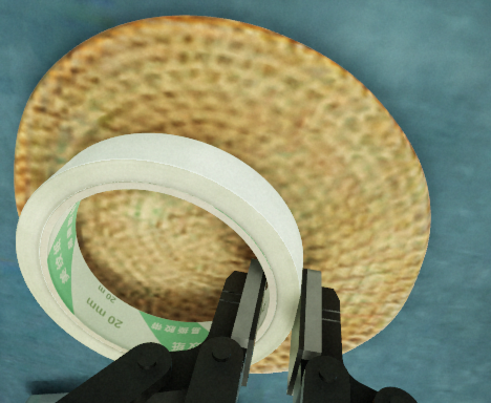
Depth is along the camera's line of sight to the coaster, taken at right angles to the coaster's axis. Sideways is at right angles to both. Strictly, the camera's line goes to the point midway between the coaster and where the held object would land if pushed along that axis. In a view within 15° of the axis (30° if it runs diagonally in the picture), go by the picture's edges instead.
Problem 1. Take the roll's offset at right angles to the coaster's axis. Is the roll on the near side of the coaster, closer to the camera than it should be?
No
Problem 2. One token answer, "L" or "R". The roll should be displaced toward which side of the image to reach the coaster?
R
